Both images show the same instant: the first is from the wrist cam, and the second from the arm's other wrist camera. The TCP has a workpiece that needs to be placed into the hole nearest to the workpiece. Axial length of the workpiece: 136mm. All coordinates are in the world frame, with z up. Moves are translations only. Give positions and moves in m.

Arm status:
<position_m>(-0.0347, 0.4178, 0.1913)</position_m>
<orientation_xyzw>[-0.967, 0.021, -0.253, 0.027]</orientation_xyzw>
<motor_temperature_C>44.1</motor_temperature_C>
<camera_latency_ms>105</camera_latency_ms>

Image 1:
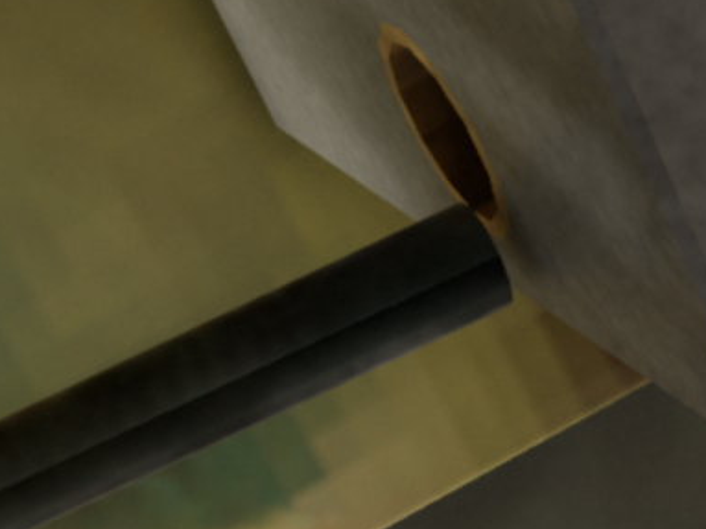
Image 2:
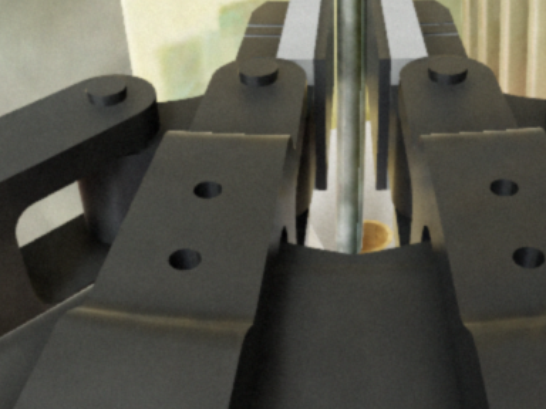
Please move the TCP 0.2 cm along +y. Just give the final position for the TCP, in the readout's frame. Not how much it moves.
(-0.0347, 0.4198, 0.1913)
